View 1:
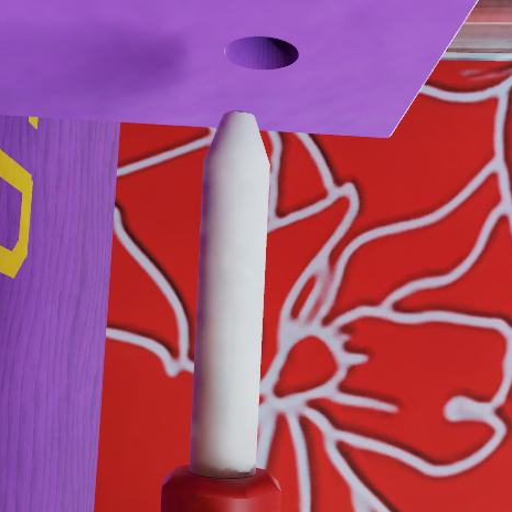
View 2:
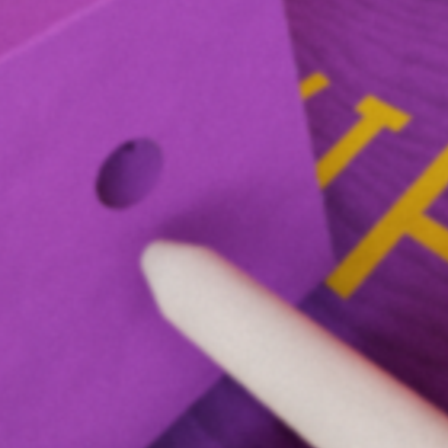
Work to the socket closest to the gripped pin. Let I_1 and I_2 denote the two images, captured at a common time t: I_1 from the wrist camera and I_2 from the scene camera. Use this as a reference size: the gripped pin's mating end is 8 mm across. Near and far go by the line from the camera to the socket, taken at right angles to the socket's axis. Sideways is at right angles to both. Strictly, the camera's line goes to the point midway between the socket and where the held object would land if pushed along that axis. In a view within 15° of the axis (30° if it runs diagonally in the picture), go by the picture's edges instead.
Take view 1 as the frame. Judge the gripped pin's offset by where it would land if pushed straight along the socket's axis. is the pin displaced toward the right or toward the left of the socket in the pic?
toward the left
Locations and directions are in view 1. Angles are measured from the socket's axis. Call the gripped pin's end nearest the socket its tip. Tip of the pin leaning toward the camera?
Yes
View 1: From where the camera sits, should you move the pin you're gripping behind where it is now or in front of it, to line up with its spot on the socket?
Behind
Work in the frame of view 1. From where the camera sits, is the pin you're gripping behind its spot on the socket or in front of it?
In front
